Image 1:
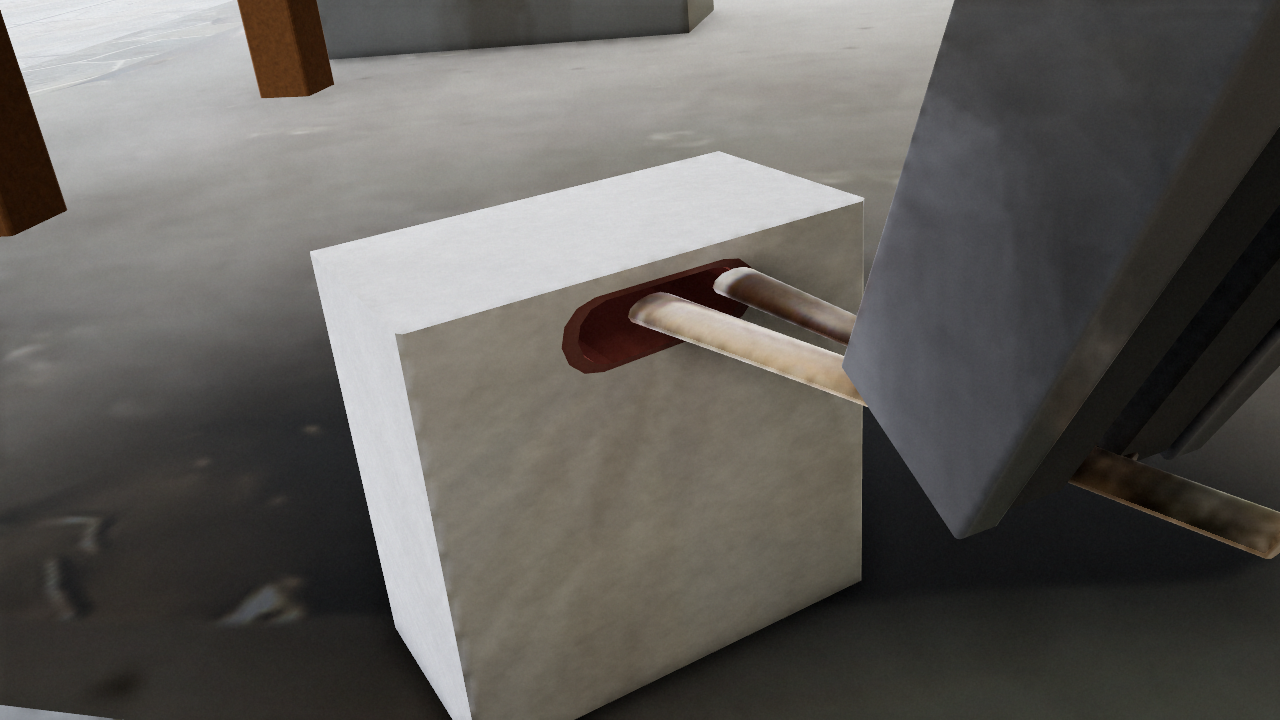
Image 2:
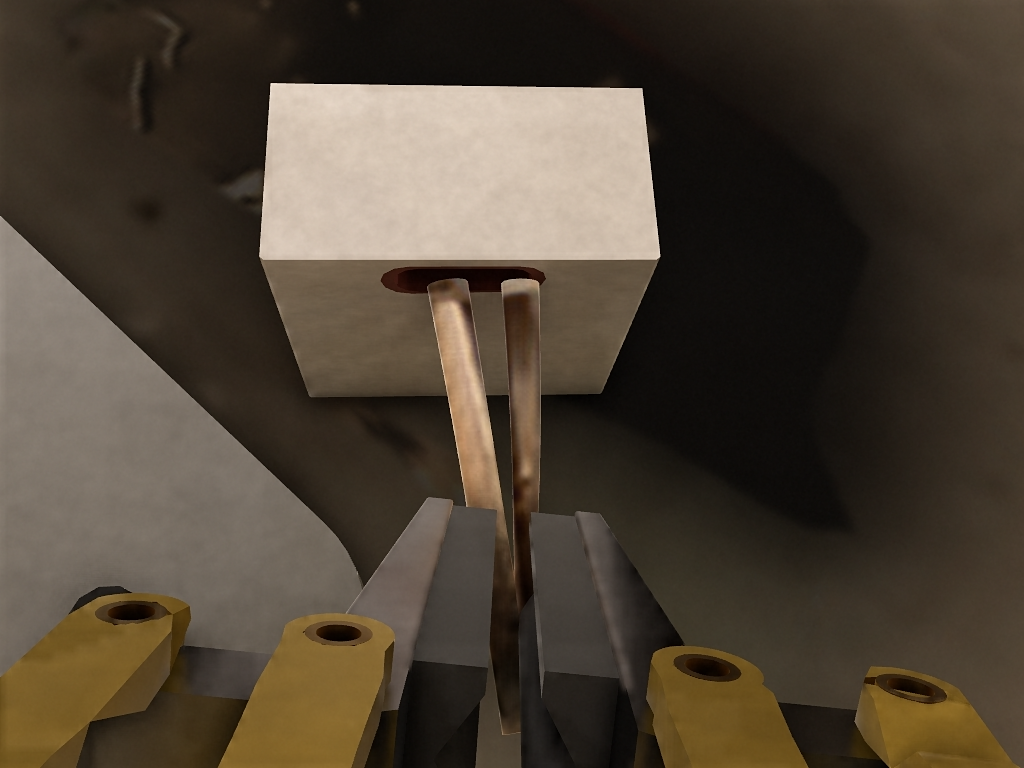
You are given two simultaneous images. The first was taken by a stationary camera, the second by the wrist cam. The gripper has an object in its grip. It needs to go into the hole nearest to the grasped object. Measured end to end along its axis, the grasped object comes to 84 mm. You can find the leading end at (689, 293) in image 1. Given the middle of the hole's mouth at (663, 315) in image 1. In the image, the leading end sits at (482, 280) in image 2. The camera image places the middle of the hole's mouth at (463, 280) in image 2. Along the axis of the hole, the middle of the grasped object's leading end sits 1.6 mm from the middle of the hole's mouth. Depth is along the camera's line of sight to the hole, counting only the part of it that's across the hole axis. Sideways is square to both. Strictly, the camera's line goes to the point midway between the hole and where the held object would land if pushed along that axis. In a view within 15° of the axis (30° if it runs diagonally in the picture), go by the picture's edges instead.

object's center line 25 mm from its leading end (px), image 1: (808, 340)

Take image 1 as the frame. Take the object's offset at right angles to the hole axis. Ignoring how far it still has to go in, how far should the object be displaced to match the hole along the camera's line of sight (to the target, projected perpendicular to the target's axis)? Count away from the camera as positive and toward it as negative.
-1.0 mm

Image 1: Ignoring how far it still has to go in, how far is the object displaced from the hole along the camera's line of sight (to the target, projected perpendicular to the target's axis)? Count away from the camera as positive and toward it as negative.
+1.0 mm
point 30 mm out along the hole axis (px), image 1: (792, 389)

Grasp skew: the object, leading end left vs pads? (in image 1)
yes
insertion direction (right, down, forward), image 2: [-0.04, -0.93, 0.37]
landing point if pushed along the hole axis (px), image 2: (482, 273)

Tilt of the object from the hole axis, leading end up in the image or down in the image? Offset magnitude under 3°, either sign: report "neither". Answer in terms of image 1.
down

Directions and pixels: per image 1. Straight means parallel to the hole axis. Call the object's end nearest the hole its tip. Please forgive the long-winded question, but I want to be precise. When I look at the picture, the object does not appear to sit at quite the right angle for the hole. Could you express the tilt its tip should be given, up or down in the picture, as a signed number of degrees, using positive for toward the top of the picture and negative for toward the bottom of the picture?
+4°
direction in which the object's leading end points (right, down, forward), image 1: [-0.56, -0.28, 0.78]
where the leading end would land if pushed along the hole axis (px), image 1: (683, 290)
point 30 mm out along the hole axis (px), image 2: (466, 422)

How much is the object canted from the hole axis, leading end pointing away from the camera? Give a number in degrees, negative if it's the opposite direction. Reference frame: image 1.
-1
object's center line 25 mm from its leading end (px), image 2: (495, 397)
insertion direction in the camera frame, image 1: [-0.51, -0.34, 0.79]

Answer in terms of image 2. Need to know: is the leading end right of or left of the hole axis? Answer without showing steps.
right

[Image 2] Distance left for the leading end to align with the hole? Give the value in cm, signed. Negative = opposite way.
0.38
